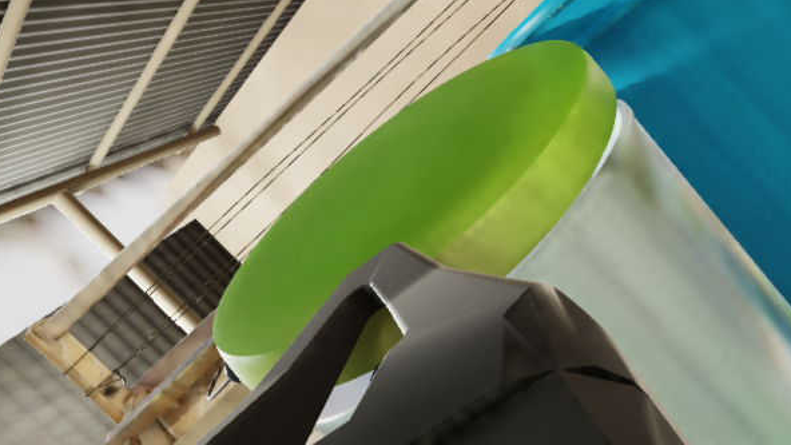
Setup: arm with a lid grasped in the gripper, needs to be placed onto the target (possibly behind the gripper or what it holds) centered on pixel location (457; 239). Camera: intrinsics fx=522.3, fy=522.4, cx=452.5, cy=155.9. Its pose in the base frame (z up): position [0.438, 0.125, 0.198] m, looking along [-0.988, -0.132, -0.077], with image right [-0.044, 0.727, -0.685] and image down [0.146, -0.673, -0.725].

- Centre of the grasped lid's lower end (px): (414, 198)
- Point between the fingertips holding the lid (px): (398, 287)
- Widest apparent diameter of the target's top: 454 px
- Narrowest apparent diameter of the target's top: 97 px
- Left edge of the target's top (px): (301, 393)
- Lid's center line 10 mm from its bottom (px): (395, 175)
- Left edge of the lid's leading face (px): (238, 346)
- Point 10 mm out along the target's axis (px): (435, 217)
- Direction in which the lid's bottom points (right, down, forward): [0.57, 0.75, 0.32]
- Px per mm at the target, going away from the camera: 0.6
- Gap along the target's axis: 19.5 mm
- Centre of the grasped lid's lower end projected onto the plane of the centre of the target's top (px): (456, 242)
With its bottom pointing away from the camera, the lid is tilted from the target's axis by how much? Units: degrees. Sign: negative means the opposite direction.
15
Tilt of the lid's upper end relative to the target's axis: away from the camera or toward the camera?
Toward
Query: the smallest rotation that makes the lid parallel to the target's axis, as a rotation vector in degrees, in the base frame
[8, -13, 0]
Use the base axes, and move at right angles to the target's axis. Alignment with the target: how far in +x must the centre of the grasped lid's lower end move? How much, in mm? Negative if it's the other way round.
-2.8
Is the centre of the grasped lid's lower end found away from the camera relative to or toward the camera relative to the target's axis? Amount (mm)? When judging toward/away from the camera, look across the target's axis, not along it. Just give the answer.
2.7 mm toward
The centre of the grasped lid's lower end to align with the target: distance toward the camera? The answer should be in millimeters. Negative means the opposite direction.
-2.7
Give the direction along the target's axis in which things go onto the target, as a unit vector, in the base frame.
[0.00, 0.00, -1.00]
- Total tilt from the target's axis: 15 degrees
